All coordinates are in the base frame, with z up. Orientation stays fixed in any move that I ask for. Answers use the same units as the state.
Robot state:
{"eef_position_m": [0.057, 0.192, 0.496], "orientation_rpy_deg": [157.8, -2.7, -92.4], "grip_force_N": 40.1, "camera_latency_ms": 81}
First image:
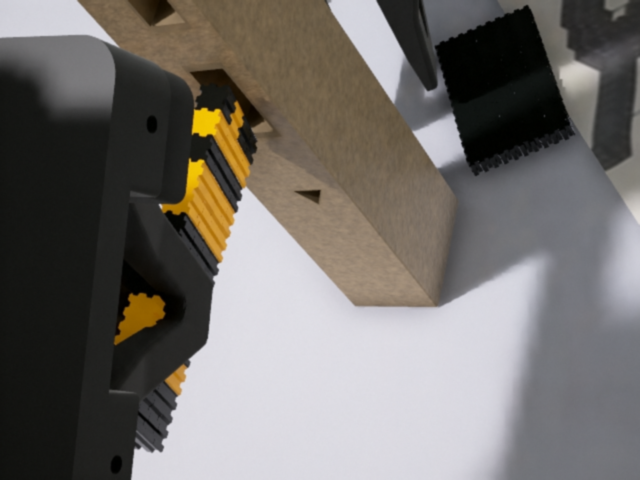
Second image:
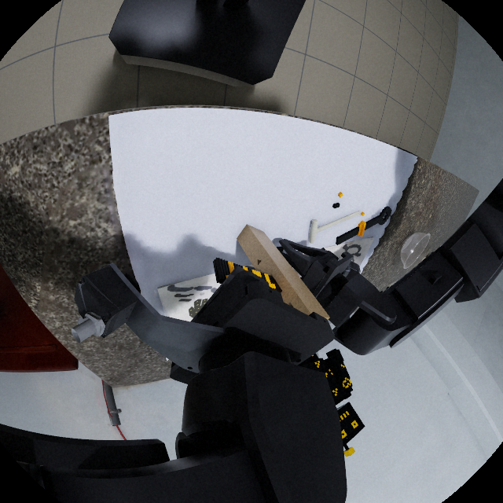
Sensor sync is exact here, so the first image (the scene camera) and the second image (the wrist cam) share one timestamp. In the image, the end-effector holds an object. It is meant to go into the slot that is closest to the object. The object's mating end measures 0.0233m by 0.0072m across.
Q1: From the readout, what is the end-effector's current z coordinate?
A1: 0.496 m
